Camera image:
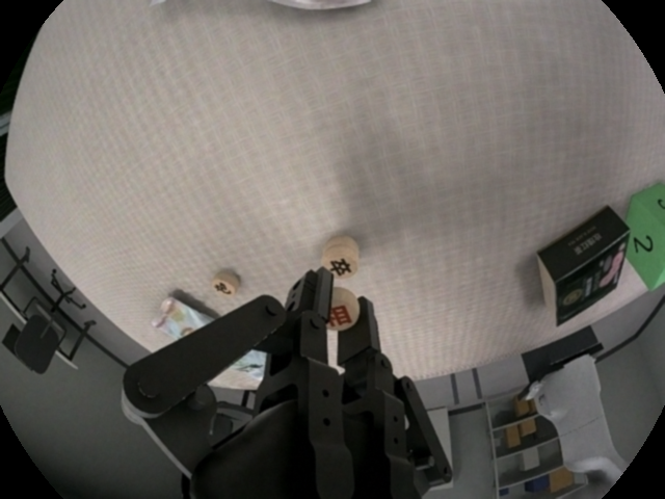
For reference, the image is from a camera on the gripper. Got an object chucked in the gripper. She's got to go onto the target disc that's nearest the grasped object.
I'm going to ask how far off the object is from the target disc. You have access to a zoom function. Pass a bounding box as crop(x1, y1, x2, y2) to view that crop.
crop(280, 220, 410, 350)
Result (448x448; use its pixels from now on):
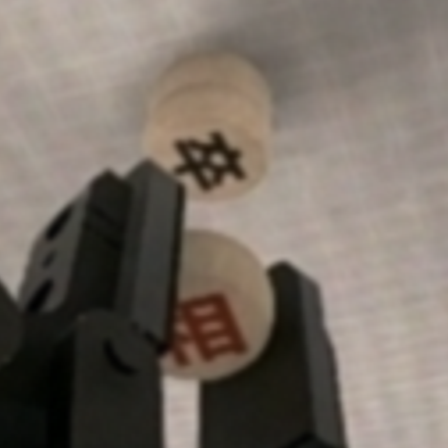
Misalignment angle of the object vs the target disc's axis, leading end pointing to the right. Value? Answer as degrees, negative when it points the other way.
-1
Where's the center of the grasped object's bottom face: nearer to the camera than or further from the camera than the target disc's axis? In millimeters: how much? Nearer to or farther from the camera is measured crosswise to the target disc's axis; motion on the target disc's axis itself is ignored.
4.4 mm nearer
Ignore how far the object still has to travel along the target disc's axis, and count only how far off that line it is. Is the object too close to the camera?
Yes.
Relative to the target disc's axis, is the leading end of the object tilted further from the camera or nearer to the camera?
further
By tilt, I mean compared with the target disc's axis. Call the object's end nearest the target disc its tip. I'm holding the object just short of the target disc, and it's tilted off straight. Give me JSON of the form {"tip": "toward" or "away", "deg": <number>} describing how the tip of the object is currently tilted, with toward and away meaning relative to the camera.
{"tip": "away", "deg": 11}
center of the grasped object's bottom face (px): (194, 283)
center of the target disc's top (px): (206, 162)
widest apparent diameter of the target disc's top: 124 px
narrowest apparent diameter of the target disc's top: 89 px
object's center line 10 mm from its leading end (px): (191, 328)
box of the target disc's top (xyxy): [145, 115, 269, 205]
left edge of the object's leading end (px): (119, 277)
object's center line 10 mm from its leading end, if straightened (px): (189, 335)
